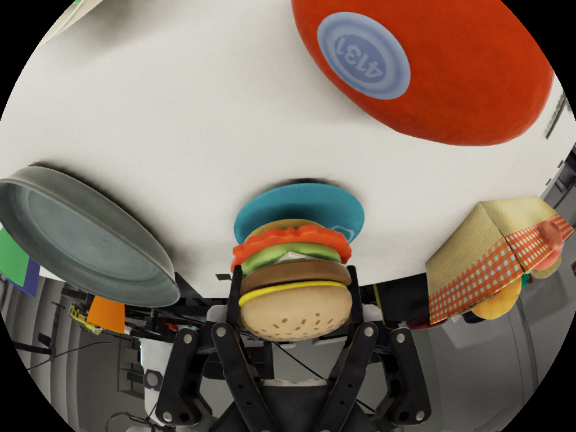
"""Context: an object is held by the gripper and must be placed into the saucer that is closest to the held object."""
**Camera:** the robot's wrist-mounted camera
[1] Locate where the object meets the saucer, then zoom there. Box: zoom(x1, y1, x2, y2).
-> zoom(140, 130, 390, 380)
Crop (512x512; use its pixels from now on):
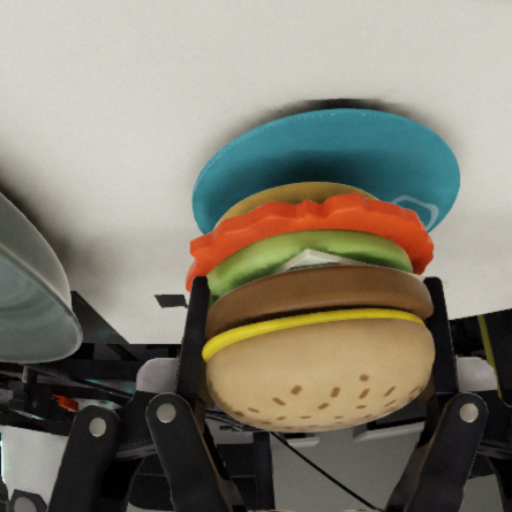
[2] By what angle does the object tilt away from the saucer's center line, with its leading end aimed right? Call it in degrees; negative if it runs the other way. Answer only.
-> -1.3
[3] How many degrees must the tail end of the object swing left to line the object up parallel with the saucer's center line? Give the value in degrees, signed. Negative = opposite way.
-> 1.3
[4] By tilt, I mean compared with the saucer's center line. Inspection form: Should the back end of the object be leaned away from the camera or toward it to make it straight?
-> The back end should be leaned 1.8° away from the camera.
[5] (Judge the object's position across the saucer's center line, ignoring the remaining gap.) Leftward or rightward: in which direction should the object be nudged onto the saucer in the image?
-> Rightward
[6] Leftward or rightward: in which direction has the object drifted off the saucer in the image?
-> Leftward
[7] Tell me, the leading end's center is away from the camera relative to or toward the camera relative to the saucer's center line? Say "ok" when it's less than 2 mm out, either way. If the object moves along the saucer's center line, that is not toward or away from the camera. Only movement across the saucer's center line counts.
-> toward
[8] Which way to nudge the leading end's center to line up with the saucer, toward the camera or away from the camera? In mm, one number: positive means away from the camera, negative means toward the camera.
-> 3.7
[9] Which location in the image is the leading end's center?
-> [302, 233]
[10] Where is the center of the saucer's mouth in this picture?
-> [331, 210]
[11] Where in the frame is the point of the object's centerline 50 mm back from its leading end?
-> [320, 375]
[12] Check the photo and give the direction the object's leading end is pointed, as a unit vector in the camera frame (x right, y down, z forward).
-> [-0.11, -0.75, 0.65]
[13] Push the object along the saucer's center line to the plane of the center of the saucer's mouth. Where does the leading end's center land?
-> [299, 209]
